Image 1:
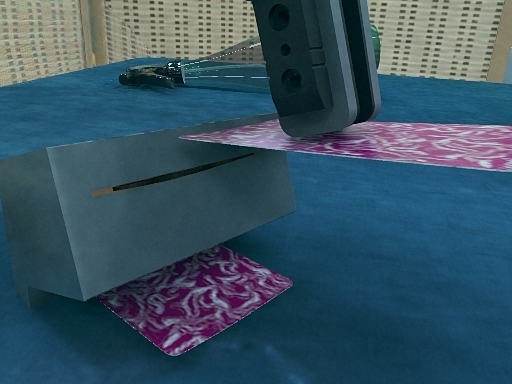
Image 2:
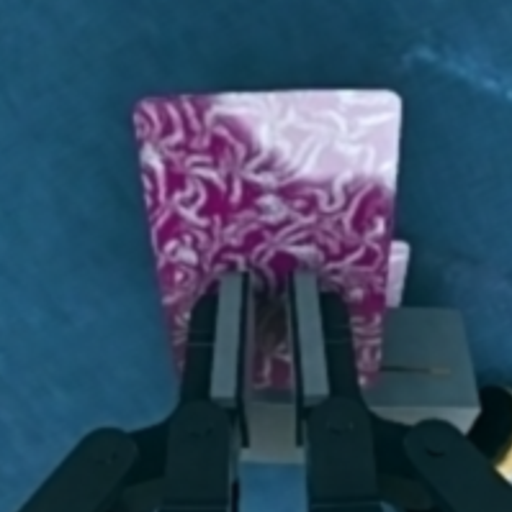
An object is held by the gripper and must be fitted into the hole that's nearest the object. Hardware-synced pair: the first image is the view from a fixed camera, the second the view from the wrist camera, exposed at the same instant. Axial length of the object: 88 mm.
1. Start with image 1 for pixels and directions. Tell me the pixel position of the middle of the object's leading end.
(235, 127)

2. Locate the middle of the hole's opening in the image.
(193, 170)

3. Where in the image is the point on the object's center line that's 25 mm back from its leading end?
(299, 131)

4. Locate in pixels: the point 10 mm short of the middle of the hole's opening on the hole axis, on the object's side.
(214, 168)

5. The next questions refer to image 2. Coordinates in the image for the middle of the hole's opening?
(338, 367)

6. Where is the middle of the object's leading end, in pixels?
(277, 389)

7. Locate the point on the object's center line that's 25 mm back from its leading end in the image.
(274, 323)

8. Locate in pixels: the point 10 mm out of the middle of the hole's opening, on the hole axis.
(343, 347)

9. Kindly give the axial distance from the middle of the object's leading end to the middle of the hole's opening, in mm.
3.5

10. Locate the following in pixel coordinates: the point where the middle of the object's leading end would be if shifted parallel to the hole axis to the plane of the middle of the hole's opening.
(276, 395)

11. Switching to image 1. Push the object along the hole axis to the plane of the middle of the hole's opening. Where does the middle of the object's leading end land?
(228, 128)

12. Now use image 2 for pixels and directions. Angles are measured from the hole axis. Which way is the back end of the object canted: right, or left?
It's canted left.

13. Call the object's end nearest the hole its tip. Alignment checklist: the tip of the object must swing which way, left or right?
left

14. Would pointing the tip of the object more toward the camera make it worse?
Yes

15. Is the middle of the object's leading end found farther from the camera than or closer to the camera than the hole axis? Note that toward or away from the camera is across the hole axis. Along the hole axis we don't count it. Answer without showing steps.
closer

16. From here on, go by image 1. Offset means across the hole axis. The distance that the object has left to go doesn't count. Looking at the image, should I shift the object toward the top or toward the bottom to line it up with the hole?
Shift it toward the bottom of the image.

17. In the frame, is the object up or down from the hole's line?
It's up from the line in the frame.

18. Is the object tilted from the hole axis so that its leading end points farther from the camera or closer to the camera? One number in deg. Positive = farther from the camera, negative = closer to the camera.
-5

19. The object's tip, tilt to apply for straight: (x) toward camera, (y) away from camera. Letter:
y
